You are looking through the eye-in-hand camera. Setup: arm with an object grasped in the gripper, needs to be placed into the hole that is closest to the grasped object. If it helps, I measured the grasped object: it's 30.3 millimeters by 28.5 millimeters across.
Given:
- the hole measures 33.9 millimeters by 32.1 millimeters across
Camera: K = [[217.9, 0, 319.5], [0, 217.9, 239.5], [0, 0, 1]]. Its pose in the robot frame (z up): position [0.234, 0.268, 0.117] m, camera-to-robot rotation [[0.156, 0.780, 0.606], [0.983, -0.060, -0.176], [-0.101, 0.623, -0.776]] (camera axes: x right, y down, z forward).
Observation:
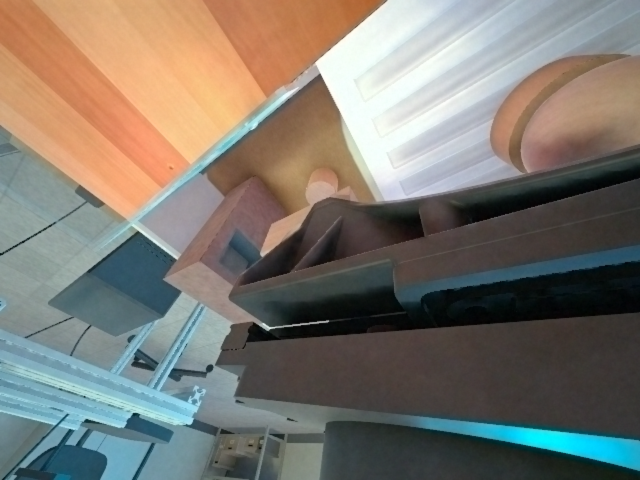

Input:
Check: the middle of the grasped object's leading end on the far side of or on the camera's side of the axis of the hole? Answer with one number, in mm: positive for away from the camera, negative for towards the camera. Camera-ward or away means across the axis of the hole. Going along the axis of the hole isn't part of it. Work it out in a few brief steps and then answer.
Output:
Leading end at [279, 252], hole at [244, 258]
Gap along the axis ≈ 32.0 mm
Pushed straight in, it lands at [245, 266]
Its miss has a component of 1.9 px towards the camera
Scale that way ≈ 0.96 px/mm
Offset = 1.9 / 0.96 = 2.0 mm
=> -2.0
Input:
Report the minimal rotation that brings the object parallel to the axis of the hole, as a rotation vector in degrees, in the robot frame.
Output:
[0, 0, 0]
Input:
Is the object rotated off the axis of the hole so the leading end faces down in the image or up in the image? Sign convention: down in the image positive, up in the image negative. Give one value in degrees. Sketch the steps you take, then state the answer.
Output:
Leading end at [279, 252]
10 mm back along its center line: [290, 247]
If it were straight, that would be at [290, 247]
The difference has a component of 0.0 px down in the image
At about 1.49 px/mm, that's 0.0 / 1.49 = 0.0 mm
Its tail end leans asin(0.0 / 10) = 0° that way
=> 0
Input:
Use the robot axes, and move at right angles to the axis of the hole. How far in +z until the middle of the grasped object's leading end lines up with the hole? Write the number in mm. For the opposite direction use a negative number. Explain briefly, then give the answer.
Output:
Move down in the image ≈ -5.8 mm, along [0.80, 0.33, 0.50]
Move away from the camera ≈ 2.0 mm, along [0.46, 0.19, -0.87]
z: -5.8 × 0.5 + 2.0 × -0.87 = -4.6 mm
=> -4.6
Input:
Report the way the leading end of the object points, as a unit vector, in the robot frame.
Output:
[0.37, -0.93, 0.01]
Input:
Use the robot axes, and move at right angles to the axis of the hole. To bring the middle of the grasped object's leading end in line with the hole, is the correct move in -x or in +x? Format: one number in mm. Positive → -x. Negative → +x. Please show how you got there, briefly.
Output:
Move down in the image ≈ -5.8 mm, along [0.80, 0.33, 0.50]
Move away from the camera ≈ 2.0 mm, along [0.46, 0.19, -0.87]
x: -5.8 × 0.8 + 2.0 × 0.46 = -3.7 mm
=> +3.7
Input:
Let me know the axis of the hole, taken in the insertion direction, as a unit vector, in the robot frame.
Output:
[0.38, -0.93, 0.00]
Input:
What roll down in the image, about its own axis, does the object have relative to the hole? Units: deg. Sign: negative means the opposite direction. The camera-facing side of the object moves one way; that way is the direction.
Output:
0
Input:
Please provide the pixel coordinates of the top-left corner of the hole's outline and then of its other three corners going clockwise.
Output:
[236, 229], [264, 255], [252, 288], [218, 261]
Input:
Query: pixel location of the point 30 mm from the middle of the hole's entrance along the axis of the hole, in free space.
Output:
[274, 244]
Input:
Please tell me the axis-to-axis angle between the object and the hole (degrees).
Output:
0 degrees
